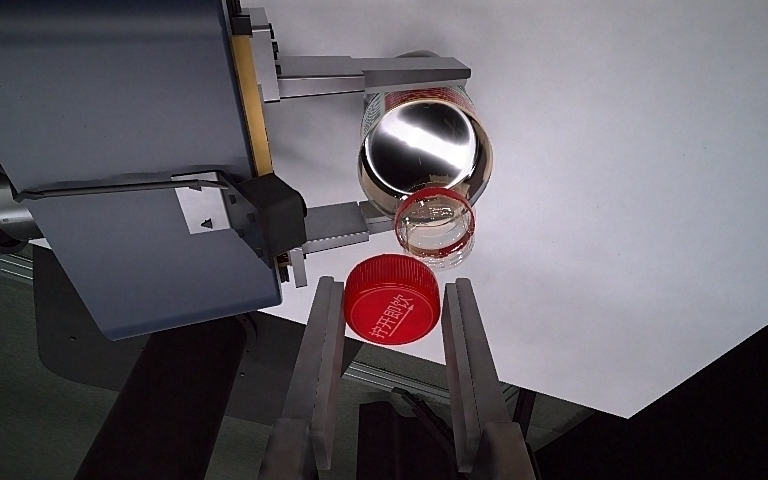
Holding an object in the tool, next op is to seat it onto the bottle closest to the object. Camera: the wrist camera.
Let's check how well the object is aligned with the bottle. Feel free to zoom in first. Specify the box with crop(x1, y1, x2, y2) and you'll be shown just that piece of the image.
crop(230, 100, 540, 410)
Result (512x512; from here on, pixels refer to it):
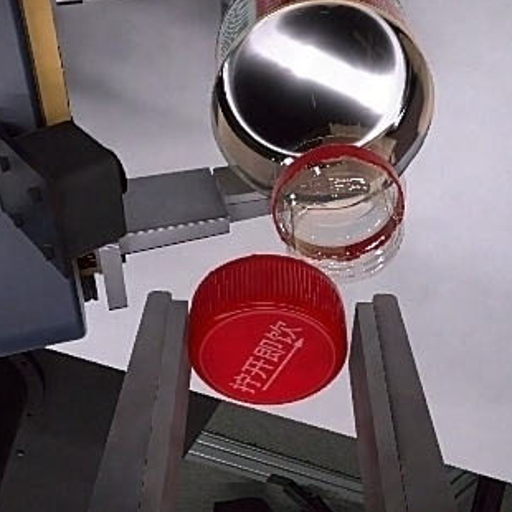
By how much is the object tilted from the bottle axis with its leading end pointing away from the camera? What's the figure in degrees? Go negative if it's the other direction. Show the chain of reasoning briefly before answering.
Leading end at (267, 310)
10 mm back along its center line: (267, 348)
If it were straight, that would be at (268, 348)
The difference has a component of 0.3 px away from the camera
At about 3.77 px/mm, that's 0.3 / 3.77 = 0.1 mm
Its rear end leans asin(0.1 / 10) = 1° that way, so its leading end points towards the camera
Final answer: -1
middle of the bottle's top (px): (343, 241)
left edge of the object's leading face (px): (192, 316)
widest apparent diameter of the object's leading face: 152 px
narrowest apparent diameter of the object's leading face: 109 px
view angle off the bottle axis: 39 degrees
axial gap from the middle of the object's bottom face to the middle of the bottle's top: 19.2 mm
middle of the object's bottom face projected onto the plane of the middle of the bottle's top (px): (265, 248)
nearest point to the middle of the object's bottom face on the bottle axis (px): (353, 303)
